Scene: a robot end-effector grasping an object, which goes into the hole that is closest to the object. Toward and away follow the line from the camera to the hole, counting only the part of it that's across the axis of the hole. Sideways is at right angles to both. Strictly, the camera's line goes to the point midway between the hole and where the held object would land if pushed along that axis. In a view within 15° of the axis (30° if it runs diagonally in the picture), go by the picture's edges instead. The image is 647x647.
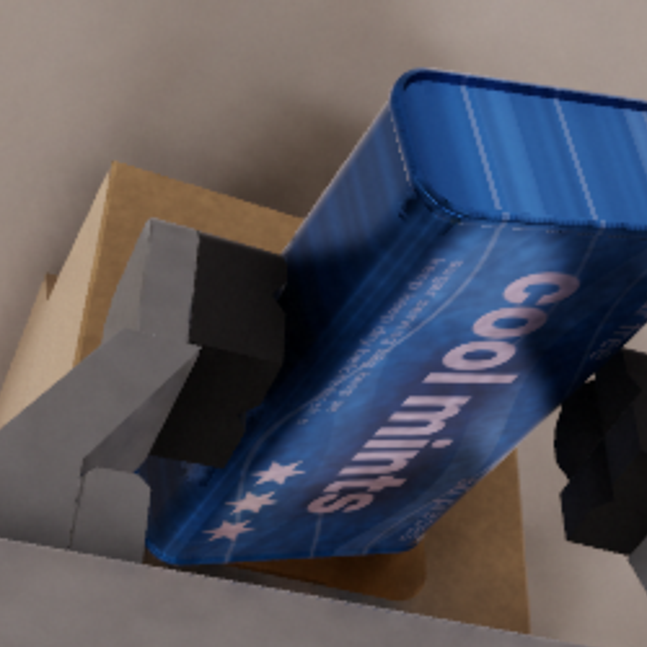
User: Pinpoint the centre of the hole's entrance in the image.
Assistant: (286, 516)
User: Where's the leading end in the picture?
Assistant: (283, 499)
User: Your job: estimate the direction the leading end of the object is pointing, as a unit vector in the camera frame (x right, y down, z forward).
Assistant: [-0.50, 0.57, 0.65]
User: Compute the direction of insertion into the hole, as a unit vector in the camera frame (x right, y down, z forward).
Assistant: [-0.48, 0.66, 0.58]
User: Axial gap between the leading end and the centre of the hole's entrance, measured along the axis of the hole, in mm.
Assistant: 2.3 mm
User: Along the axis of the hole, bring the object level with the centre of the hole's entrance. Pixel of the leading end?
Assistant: (276, 508)
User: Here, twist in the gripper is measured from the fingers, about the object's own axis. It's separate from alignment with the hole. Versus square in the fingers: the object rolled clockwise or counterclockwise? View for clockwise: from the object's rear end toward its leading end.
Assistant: counterclockwise
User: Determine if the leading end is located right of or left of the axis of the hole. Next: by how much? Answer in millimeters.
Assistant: left, 1.7 mm
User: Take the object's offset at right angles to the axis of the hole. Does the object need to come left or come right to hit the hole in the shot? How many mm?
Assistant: Right, 1.7 mm
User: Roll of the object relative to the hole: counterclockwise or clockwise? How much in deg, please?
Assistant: counterclockwise, 16°
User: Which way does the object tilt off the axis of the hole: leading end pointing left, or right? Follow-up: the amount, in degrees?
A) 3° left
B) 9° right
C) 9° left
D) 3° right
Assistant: A
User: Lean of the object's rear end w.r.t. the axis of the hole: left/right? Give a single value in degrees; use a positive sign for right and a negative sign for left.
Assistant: 3
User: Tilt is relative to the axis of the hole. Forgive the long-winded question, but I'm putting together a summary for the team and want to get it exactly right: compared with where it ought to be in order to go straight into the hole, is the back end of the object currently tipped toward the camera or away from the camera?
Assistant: Toward
